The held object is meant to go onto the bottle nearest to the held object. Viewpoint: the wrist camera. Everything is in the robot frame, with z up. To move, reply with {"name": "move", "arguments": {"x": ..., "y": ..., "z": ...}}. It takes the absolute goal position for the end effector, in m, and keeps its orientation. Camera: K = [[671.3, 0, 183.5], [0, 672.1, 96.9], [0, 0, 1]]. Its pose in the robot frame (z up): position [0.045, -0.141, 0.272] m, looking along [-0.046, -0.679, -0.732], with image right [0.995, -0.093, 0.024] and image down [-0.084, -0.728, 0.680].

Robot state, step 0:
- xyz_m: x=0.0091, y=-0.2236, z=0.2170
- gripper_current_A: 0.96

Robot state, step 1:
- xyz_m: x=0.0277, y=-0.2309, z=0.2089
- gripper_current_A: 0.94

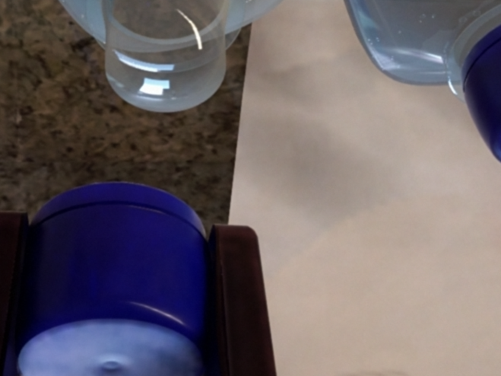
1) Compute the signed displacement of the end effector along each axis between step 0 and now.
x=0.0186, y=-0.0073, z=-0.0081
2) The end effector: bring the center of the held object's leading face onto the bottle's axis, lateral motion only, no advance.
{"name": "move", "arguments": {"x": 0.0366, "y": -0.2225, "z": 0.2089}}
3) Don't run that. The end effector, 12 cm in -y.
{"name": "move", "arguments": {"x": 0.0277, "y": -0.3509, "z": 0.2089}}
